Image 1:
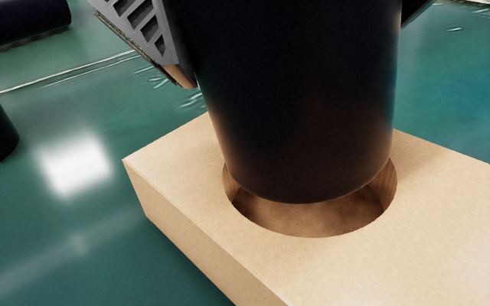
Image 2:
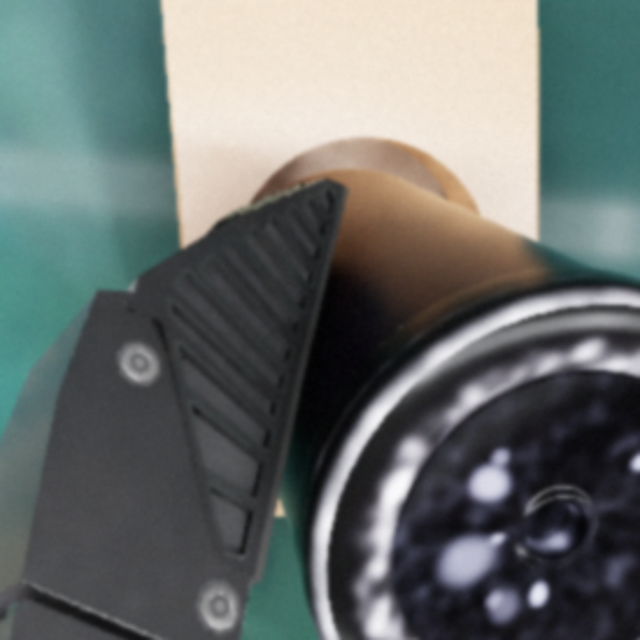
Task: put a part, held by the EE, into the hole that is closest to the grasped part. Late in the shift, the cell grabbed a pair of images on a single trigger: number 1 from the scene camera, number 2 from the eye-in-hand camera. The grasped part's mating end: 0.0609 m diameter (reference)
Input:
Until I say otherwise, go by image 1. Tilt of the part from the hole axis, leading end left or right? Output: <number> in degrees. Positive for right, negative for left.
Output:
7
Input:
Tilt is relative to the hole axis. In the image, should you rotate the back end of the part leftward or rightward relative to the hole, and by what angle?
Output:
Rightward, 7°
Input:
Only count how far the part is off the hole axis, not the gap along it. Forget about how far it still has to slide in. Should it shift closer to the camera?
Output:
Yes
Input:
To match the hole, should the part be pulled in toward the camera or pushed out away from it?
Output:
Pulled in
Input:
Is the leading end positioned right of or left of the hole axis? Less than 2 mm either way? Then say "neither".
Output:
neither
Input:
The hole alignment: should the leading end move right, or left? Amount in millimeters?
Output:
Right, 1 mm
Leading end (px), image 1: x=304, y=144
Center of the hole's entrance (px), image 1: x=305, y=167
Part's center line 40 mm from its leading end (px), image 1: x=289, y=42
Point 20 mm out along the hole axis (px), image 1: x=307, y=123
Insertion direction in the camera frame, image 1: [0.09, 0.77, 0.63]
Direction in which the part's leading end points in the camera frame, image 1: [0.22, 0.76, 0.61]
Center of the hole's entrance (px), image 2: x=361, y=268
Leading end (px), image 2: x=343, y=297
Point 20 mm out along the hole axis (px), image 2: x=381, y=286
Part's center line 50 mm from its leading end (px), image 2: x=420, y=381
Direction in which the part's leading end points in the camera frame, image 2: [-0.17, -0.24, 0.95]
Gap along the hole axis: 5 mm
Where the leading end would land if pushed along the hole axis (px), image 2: x=339, y=292
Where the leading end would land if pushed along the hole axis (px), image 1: x=303, y=154
